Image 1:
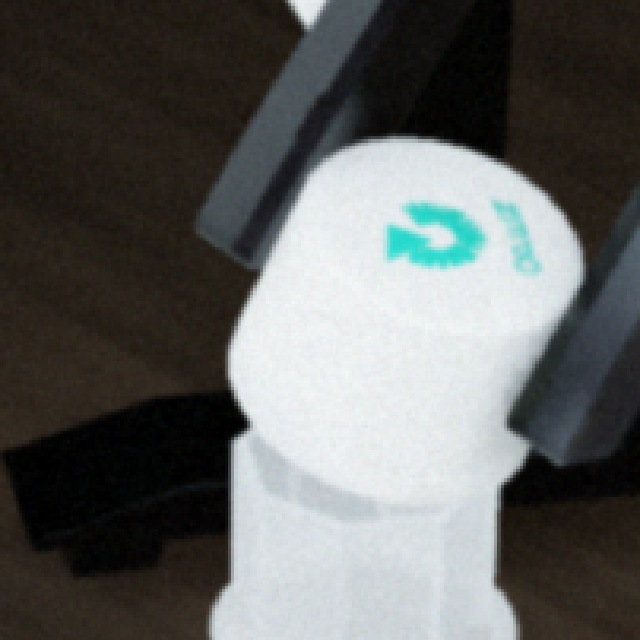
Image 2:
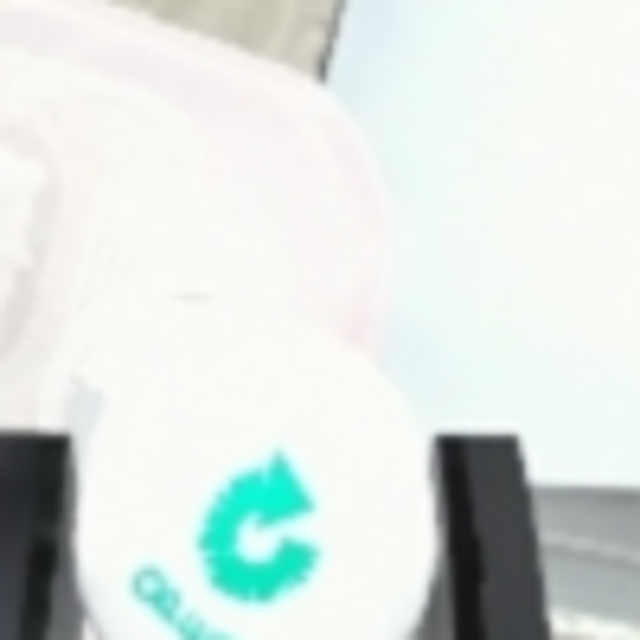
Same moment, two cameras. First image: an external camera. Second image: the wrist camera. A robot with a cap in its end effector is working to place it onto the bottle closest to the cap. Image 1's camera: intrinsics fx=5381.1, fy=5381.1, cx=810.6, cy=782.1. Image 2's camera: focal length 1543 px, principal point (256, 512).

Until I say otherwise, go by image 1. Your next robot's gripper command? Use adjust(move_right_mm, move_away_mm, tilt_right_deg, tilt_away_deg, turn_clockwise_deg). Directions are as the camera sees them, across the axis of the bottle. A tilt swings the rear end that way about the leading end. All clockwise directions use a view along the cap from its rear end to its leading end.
adjust(-1.4, -2.2, -14, 9, 0)
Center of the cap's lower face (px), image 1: (381, 395)
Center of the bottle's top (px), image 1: (365, 457)
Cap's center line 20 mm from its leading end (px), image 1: (433, 253)
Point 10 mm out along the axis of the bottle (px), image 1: (368, 376)
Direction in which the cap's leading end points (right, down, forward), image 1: [-0.32, 0.68, 0.66]
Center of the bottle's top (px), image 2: (239, 452)
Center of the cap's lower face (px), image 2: (257, 492)
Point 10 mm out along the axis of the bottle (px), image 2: (269, 474)
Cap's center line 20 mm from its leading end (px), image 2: (259, 546)
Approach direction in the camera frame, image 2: [-0.29, -0.24, 0.93]
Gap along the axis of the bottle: 6.3 mm
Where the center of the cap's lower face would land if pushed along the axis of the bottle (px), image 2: (238, 478)
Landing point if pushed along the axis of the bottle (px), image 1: (379, 446)

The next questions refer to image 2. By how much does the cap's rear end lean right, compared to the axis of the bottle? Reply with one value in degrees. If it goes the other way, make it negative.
-17

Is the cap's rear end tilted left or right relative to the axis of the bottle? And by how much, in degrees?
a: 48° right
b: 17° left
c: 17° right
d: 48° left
b
